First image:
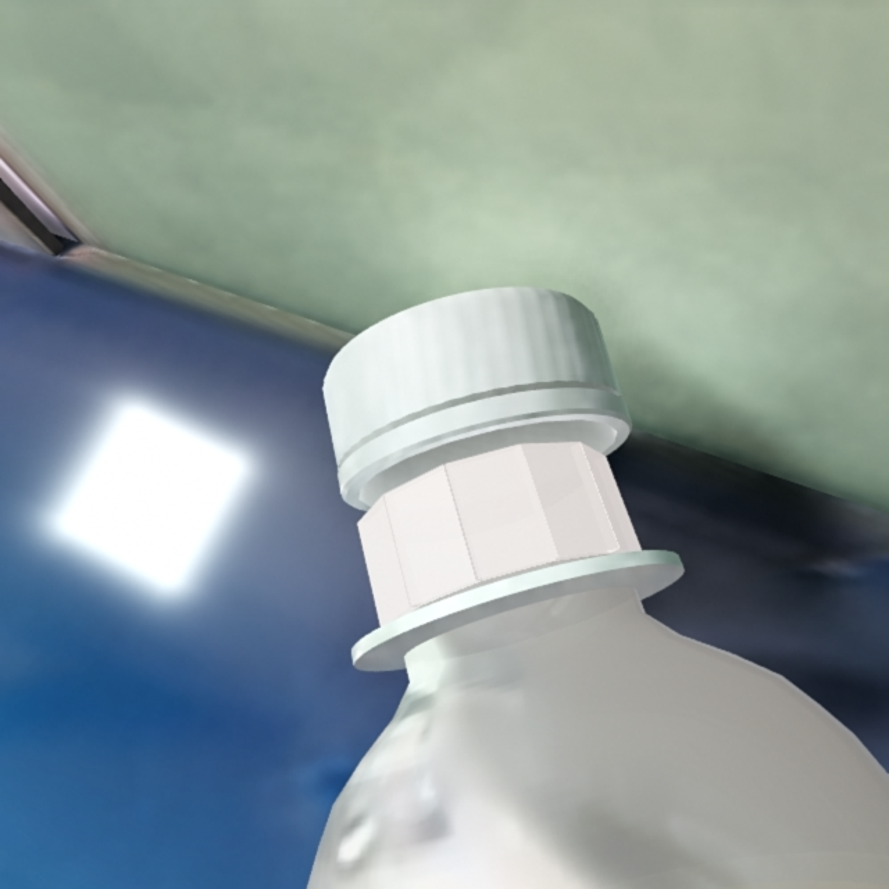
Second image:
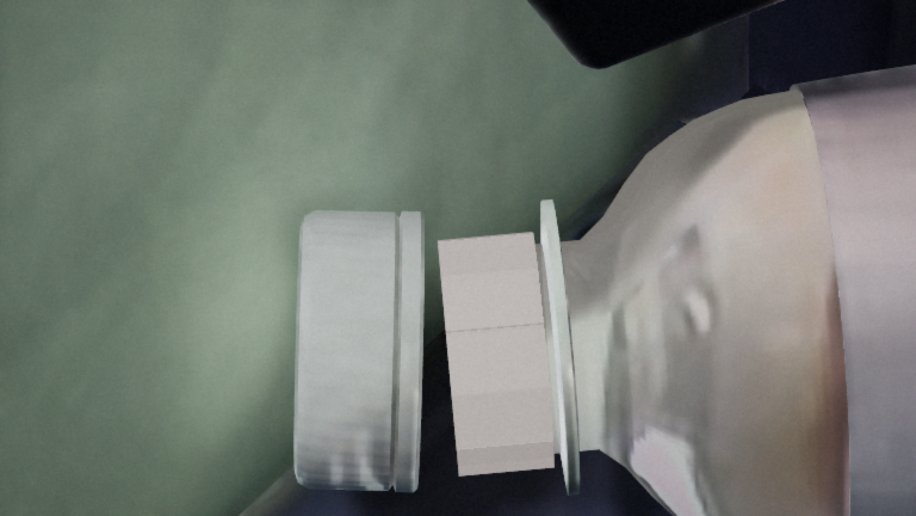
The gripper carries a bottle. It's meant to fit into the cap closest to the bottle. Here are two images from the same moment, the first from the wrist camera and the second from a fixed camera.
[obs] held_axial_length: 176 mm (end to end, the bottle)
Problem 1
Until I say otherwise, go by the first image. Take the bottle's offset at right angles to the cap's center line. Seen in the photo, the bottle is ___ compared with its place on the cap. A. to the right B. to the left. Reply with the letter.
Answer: B
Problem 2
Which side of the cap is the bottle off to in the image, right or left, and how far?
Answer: Left, 2 mm
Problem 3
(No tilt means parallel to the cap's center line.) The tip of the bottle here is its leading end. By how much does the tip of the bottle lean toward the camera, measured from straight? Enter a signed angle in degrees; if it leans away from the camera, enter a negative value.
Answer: -6°
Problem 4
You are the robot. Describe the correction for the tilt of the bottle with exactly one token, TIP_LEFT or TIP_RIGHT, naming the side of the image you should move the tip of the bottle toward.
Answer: TIP_RIGHT
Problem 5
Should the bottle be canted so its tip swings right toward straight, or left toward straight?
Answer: Right
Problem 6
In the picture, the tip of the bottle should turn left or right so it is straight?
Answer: right
